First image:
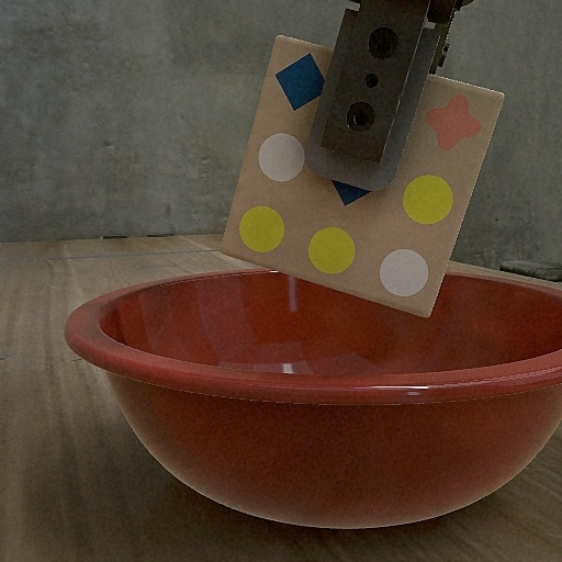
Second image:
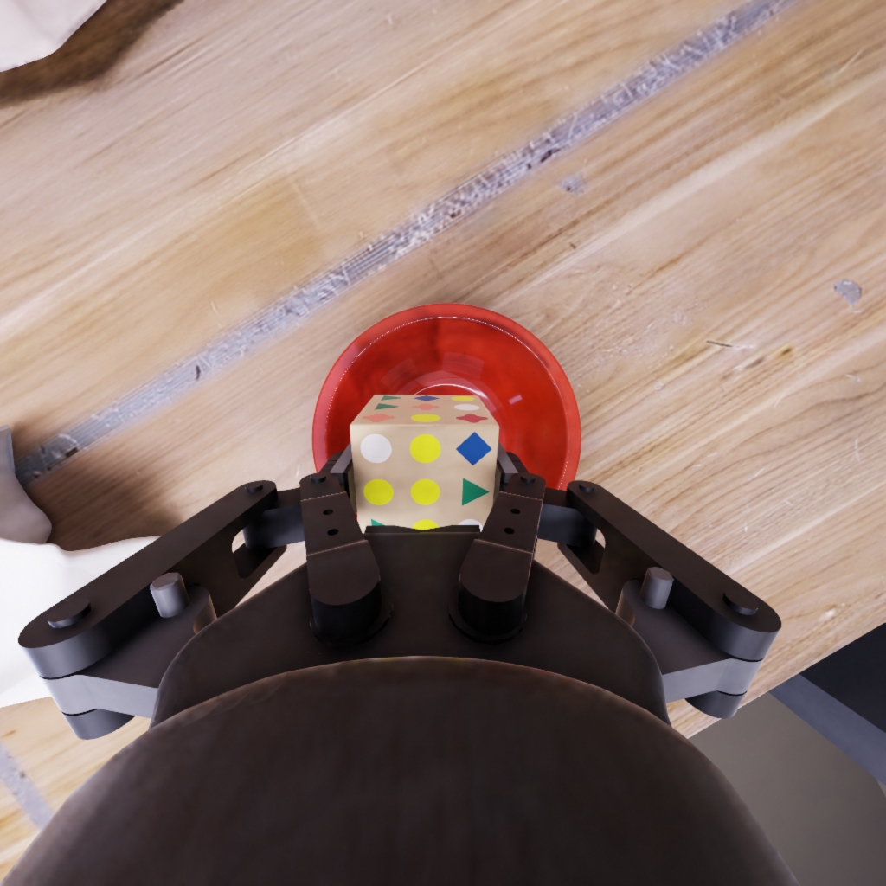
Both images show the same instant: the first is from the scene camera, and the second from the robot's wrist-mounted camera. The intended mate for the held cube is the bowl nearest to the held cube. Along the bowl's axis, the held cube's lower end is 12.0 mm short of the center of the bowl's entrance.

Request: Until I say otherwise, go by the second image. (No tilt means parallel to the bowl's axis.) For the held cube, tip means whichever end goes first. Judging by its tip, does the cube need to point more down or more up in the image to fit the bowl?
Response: down

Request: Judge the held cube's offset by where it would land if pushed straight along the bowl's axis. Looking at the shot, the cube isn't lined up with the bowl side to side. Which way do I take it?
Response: Right

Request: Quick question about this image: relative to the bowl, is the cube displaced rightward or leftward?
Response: It's displaced leftward.

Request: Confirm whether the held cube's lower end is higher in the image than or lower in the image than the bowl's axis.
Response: lower

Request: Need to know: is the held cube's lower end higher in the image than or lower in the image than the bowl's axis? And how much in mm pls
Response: lower, 1 mm
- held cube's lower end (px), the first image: (333, 271)
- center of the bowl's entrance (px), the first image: (335, 302)
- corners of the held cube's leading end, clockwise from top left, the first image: (217, 254), (264, 235), (422, 284), (429, 320)
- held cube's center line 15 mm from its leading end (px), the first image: (347, 222)
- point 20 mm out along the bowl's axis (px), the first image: (335, 239)
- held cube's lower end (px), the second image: (426, 443)
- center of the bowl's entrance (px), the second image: (448, 441)
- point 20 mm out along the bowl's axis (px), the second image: (450, 443)
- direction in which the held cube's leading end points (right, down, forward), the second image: [-0.04, -0.34, 0.94]
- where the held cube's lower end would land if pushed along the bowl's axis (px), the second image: (426, 442)
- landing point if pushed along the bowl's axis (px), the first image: (333, 310)
